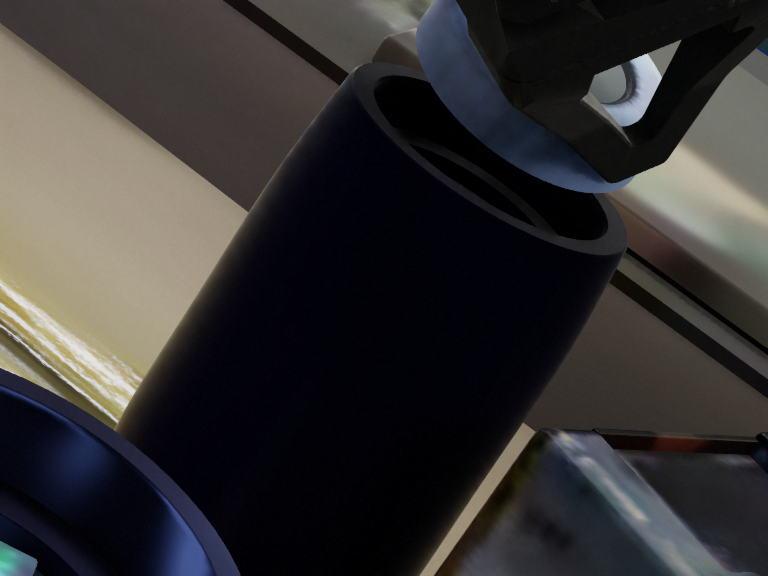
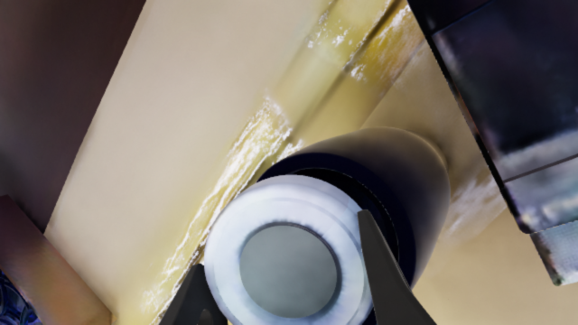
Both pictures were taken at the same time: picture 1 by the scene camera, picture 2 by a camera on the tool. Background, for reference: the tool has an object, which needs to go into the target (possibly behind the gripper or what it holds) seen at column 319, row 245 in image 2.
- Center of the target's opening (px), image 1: [491, 155]
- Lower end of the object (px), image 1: [529, 95]
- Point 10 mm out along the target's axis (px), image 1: [515, 119]
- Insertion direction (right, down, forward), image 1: [-0.51, 0.78, 0.37]
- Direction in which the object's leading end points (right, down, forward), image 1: [-0.50, 0.65, 0.57]
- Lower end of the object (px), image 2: [295, 254]
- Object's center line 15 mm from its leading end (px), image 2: [286, 273]
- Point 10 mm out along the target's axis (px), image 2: [309, 253]
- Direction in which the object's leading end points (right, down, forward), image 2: [0.21, -0.19, 0.96]
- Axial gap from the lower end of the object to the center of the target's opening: 15.8 mm
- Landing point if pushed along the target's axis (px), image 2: [311, 241]
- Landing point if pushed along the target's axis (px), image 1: [492, 151]
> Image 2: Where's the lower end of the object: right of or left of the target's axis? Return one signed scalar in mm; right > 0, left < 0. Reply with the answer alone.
-3.0
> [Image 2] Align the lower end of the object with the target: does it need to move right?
Yes
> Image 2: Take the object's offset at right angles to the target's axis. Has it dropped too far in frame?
No
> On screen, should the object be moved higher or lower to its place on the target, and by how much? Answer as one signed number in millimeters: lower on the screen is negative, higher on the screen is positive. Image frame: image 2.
-1.1 mm
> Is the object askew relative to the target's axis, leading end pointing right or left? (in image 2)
Left
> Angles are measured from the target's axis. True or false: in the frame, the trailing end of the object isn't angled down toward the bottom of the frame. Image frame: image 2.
False
